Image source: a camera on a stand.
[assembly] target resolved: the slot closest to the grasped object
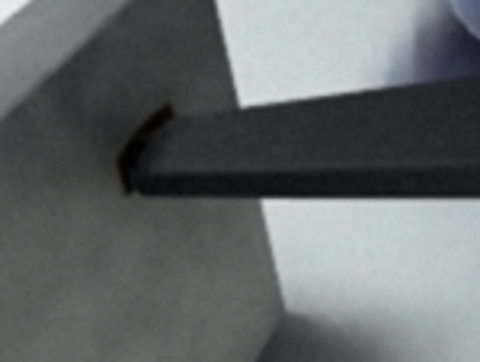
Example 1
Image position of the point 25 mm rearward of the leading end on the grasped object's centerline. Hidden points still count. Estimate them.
x=398, y=136
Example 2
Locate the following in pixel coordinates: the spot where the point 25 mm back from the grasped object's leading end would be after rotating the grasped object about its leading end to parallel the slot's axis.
x=400, y=156
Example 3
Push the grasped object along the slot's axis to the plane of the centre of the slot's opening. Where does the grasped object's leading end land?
x=136, y=156
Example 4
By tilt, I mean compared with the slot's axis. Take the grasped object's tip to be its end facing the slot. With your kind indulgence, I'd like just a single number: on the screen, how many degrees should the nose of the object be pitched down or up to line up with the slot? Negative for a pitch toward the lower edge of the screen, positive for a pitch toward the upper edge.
+3.6°
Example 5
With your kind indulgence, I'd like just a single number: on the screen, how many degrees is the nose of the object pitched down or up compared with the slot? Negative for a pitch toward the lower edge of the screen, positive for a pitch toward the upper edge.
-3.6°
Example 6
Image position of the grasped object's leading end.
x=147, y=156
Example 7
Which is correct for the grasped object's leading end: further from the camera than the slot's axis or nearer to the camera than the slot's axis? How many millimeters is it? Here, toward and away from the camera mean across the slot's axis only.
nearer, 2 mm
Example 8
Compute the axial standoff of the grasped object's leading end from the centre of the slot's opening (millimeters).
1 mm
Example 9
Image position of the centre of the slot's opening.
x=148, y=146
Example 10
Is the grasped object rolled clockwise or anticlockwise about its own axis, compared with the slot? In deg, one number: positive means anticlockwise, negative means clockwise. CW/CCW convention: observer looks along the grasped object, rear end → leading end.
5.2
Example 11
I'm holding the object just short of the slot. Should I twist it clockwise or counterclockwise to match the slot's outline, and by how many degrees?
Clockwise, 5.2 degrees.
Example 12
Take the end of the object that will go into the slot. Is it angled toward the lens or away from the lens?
Away from the lens
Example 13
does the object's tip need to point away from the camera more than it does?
no
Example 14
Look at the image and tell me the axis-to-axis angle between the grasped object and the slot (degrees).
4.2°
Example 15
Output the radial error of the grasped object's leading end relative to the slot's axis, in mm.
2 mm
